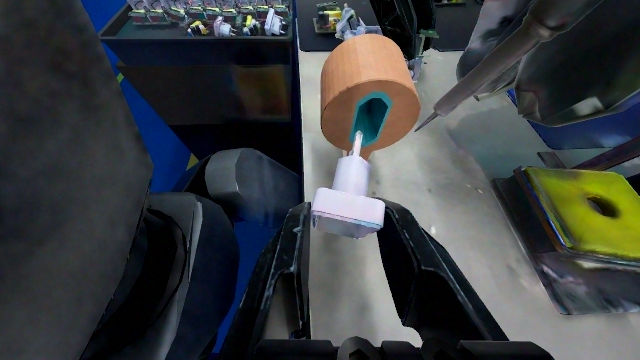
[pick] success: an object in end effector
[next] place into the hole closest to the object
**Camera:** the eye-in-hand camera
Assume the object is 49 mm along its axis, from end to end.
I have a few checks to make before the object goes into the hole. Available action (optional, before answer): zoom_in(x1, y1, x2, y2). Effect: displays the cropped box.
zoom_in(270, 50, 460, 240)
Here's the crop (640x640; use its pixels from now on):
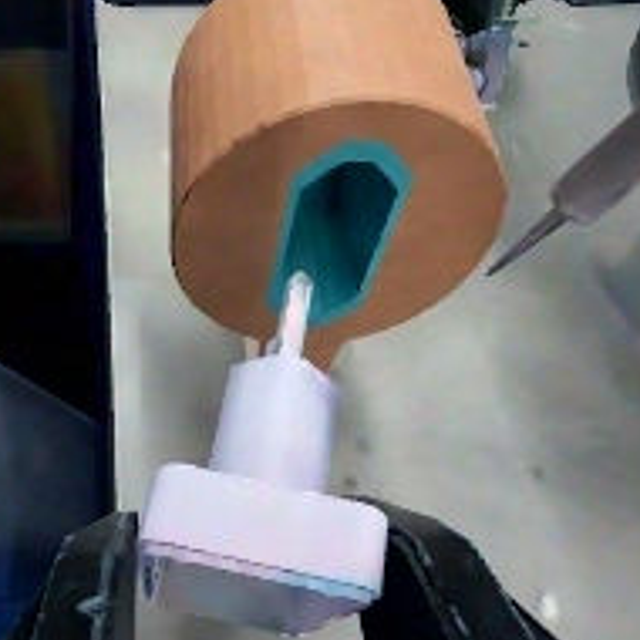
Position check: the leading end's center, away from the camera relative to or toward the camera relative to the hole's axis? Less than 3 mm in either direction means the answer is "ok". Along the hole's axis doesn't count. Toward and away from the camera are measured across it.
toward
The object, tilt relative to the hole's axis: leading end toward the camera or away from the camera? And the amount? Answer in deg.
3° toward
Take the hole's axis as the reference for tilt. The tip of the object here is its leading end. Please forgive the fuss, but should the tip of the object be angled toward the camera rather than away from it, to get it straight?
No
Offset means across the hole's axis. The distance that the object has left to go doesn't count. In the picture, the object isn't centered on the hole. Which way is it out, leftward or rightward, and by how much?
Leftward, 8.4 mm
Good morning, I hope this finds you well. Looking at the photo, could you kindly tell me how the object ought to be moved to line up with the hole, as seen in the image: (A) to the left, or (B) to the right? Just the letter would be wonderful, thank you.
B
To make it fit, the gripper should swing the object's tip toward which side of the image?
Left
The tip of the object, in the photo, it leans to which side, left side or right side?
right
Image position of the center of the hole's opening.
(331, 248)
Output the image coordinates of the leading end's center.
(289, 310)
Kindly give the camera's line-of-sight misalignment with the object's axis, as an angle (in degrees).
56
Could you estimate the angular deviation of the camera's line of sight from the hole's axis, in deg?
46
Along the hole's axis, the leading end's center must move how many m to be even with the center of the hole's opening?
0.0151 m
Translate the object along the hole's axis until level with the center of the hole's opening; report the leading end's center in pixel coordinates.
(281, 243)
